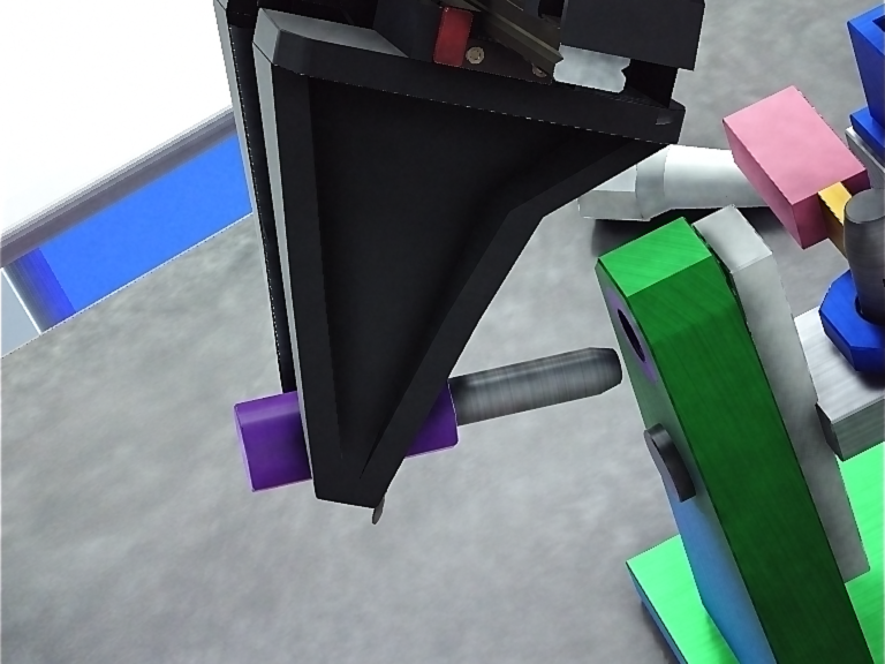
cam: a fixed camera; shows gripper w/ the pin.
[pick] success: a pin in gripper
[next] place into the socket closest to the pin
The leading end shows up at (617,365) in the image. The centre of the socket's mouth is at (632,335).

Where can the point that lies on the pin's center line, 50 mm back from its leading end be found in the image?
(321,431)
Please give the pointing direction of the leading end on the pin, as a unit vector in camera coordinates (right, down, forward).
[0.97, -0.21, 0.14]
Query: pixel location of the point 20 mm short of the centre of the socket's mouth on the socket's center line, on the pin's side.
(524,391)
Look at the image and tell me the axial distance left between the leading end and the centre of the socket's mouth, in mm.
4.3 mm
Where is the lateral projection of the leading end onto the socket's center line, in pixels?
(609,347)
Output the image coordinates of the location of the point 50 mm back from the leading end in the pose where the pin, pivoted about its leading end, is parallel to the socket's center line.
(347,506)
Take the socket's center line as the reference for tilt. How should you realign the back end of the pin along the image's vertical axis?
Tilt it down
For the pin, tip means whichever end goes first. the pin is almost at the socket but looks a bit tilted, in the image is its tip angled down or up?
its tip is angled down.
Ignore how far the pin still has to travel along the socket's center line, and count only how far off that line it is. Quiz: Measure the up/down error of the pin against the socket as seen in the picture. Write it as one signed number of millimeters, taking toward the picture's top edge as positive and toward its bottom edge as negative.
-3.3 mm
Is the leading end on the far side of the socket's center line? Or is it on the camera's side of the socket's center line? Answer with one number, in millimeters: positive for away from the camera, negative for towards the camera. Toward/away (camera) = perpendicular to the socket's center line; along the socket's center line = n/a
1.3
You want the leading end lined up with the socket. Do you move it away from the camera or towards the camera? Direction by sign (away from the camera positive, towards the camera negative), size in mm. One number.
-1.3
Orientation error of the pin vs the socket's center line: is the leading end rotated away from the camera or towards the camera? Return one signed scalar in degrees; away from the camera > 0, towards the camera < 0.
6
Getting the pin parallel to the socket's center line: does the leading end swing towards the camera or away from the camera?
towards
